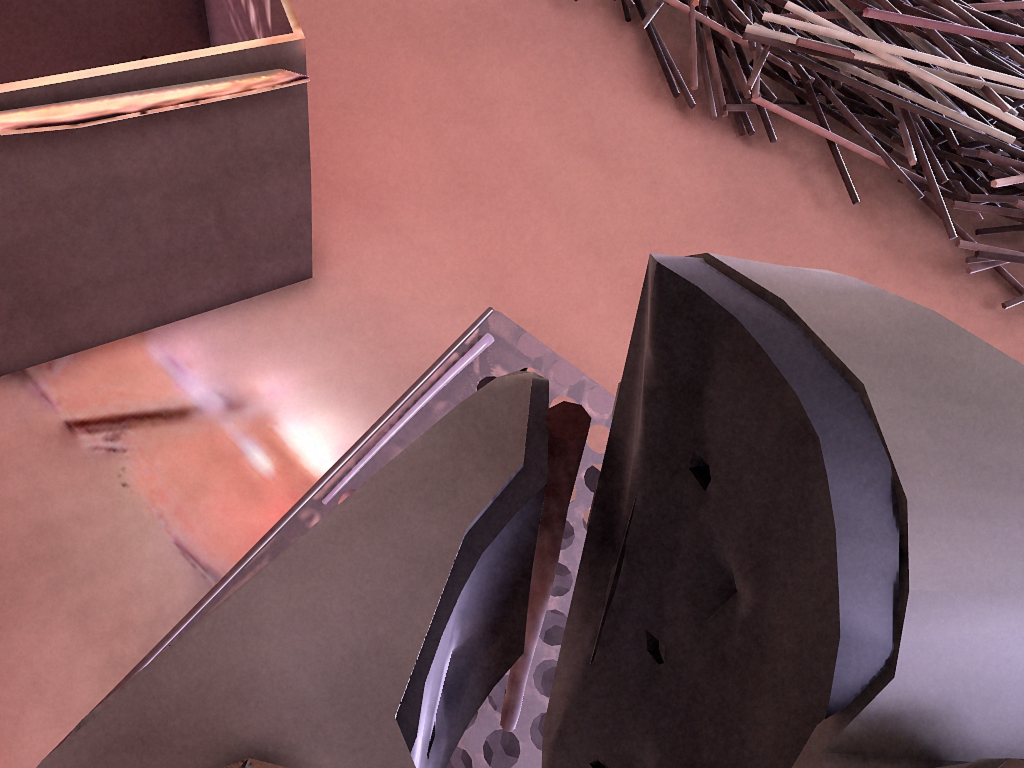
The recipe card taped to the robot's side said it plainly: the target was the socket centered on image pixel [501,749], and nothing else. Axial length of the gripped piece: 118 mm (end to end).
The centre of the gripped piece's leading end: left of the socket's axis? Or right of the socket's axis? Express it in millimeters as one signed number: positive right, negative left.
-0.5
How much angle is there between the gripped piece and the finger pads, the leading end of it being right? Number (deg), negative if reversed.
0
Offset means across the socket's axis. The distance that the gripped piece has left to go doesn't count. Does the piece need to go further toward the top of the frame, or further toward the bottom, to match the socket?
Further toward the bottom
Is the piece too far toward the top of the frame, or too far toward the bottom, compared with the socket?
Too far toward the top
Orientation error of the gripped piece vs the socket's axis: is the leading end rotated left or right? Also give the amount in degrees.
Right, 7 degrees
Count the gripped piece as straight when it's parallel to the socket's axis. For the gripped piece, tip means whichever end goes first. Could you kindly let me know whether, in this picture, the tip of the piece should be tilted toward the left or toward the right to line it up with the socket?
The tip should be tilted toward the left.
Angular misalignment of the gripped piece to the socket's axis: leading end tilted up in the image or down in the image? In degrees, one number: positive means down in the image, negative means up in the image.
7
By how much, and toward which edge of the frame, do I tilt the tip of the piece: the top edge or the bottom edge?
7° toward the top edge
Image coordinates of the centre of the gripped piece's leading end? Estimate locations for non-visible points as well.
[508, 723]
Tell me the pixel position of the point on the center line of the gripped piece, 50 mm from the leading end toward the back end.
[521, 656]
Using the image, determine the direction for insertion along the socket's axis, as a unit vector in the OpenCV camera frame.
[-0.17, 0.44, 0.88]
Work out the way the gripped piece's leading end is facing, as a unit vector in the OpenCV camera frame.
[-0.04, 0.55, 0.83]
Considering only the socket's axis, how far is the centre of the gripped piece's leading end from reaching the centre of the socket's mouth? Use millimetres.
Unclear when looking along the axis: about 0 to 18 mm. A look from the side would help.
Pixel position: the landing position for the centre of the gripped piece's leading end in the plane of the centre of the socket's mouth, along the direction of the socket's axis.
[499, 726]
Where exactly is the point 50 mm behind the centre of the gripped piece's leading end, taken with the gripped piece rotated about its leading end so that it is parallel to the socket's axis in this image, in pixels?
[564, 701]
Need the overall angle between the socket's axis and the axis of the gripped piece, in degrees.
10 degrees
